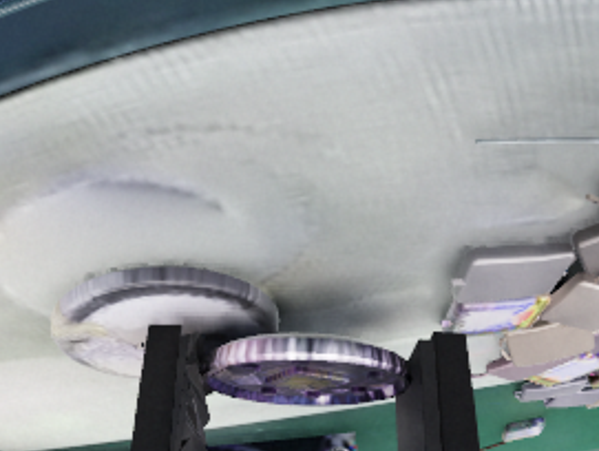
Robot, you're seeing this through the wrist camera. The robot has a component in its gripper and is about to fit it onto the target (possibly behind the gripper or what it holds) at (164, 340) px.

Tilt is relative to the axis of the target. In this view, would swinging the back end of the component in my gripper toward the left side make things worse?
Yes
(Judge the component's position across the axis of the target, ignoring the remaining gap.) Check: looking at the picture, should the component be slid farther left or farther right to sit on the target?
Farther left
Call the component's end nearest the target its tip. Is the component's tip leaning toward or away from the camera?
It's leaning toward the camera.
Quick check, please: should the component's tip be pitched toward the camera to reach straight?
No
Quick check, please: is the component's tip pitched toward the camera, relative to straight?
Yes
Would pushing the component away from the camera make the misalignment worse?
No
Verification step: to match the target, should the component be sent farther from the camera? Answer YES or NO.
YES
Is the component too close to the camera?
Yes.
